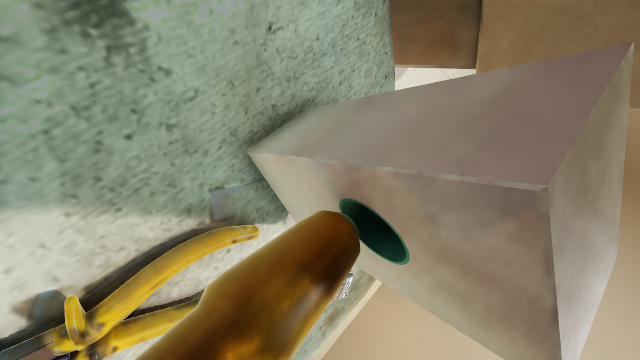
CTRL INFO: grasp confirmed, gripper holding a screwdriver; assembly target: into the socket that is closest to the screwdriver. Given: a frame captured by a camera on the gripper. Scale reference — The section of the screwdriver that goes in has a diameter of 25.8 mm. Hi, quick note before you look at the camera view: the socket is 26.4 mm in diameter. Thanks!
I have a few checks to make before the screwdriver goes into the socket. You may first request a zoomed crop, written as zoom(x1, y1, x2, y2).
zoom(230, 60, 530, 360)
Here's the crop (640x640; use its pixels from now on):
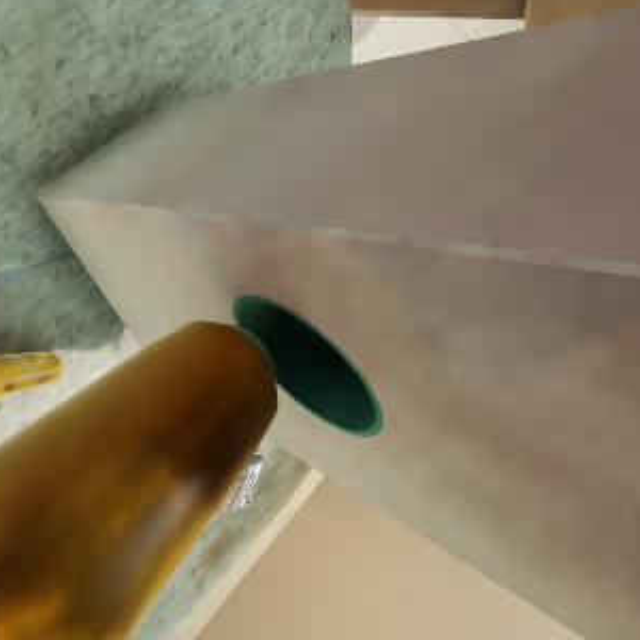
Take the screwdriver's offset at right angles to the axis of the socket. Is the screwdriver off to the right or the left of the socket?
It's off to the left.
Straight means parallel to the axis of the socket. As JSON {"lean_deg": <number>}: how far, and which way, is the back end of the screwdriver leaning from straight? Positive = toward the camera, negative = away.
{"lean_deg": 12}
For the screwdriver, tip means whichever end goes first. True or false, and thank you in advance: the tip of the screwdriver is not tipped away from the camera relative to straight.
False
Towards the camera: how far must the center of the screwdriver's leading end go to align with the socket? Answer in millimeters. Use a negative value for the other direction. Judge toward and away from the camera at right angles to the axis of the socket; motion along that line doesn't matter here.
-0.5
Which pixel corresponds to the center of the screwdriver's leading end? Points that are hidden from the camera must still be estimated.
(246, 352)
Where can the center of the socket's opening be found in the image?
(300, 366)
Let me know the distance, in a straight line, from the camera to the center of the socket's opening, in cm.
8.6 cm
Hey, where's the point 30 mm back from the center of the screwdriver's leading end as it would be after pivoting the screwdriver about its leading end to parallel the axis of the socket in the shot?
(97, 503)
